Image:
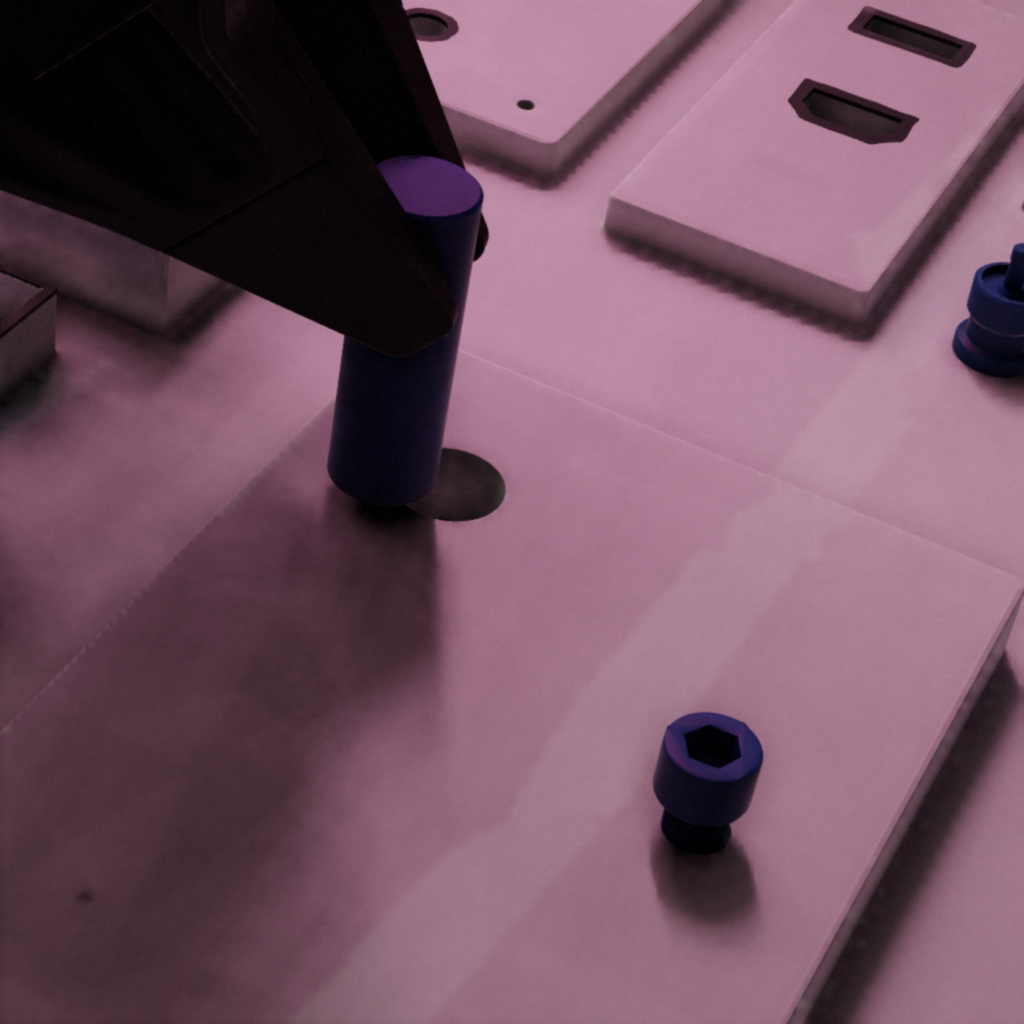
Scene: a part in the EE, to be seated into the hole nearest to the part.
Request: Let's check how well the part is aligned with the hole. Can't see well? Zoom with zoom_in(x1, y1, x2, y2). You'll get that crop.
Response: zoom_in(120, 170, 680, 730)
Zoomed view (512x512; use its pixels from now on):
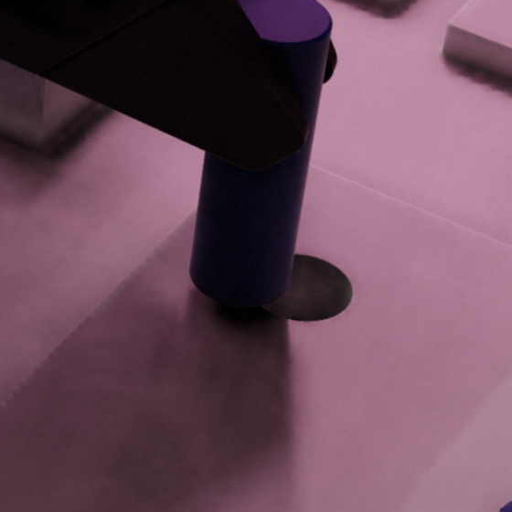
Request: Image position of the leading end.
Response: [239, 277]
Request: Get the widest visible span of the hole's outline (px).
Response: 104 px
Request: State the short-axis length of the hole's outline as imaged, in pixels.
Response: 65 px
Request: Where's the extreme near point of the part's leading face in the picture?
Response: [234, 308]
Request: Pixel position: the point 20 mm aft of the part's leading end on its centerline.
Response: [255, 176]
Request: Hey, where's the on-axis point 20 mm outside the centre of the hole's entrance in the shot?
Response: [315, 188]
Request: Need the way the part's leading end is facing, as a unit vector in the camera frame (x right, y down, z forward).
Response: [-0.15, 0.77, 0.62]
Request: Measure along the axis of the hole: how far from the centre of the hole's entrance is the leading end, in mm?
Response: 3.6 mm
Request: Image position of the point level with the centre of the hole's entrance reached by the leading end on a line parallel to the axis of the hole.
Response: [236, 294]
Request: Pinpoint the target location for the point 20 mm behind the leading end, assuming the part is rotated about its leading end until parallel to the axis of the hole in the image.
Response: [252, 176]
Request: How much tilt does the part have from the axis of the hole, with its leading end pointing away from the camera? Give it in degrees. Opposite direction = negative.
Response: -1
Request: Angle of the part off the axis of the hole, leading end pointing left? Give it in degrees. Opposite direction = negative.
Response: 1
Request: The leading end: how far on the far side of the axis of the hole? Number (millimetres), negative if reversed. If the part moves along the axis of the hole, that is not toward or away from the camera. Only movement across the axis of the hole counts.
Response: -4.2
